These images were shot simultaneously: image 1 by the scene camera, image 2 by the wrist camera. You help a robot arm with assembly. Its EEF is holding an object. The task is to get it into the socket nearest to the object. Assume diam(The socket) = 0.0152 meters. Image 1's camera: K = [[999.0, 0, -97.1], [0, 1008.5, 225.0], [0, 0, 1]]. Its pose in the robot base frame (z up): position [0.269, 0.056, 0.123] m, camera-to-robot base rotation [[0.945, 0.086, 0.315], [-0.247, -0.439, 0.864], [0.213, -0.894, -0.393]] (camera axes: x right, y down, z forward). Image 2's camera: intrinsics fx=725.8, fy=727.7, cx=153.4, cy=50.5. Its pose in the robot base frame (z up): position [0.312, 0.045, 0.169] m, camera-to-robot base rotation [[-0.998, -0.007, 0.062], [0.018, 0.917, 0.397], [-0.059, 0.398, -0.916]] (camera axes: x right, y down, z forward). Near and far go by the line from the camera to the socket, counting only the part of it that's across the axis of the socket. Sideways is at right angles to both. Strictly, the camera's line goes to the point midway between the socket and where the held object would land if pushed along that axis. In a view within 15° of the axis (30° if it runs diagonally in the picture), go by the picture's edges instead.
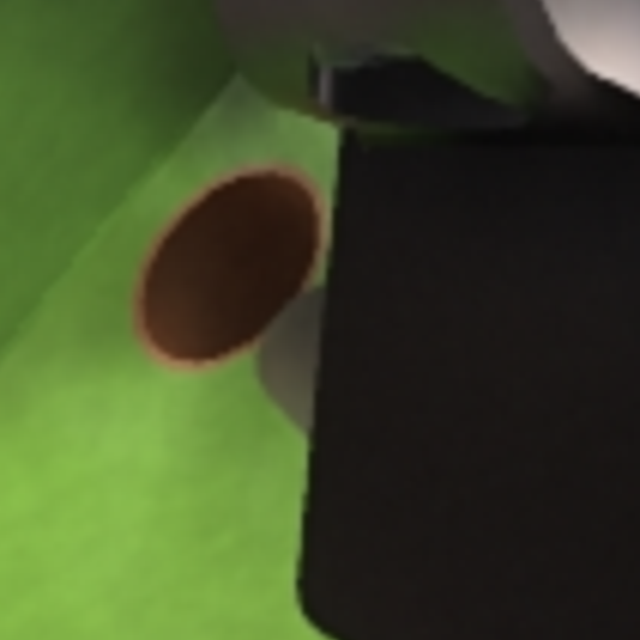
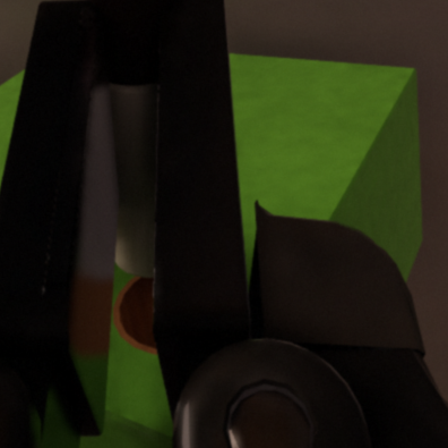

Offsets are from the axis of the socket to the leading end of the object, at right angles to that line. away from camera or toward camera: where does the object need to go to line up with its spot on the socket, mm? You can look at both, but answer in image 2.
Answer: toward camera, 2 mm
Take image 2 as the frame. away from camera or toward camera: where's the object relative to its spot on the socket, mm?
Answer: away from camera, 2 mm
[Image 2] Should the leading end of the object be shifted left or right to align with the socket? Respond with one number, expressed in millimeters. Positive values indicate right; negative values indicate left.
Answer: 2
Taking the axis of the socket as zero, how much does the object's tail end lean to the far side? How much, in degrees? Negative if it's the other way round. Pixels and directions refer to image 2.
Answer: 1
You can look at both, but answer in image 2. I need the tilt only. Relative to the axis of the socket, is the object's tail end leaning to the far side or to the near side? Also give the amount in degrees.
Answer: Far side, 1 degree
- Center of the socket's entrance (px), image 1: (232,271)
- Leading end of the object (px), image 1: (317,338)
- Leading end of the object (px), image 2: (152,254)
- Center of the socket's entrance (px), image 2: (178,302)
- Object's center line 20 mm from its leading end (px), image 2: (143,108)
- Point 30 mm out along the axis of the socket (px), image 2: (136,91)
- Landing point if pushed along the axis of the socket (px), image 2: (161,296)
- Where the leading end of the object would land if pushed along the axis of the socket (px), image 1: (250,288)
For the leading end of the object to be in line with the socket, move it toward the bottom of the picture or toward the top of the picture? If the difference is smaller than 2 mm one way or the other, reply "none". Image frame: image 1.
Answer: none
